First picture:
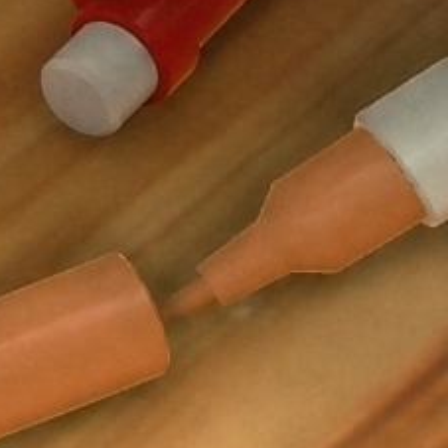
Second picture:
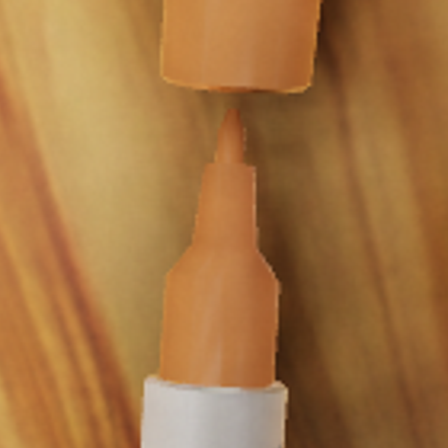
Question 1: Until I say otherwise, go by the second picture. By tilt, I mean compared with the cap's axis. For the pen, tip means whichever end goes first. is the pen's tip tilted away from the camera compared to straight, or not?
yes

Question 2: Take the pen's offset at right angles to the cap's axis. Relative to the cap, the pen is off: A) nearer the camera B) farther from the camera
B

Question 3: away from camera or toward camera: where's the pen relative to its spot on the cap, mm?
away from camera, 2 mm

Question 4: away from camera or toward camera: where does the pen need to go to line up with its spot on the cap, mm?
toward camera, 2 mm
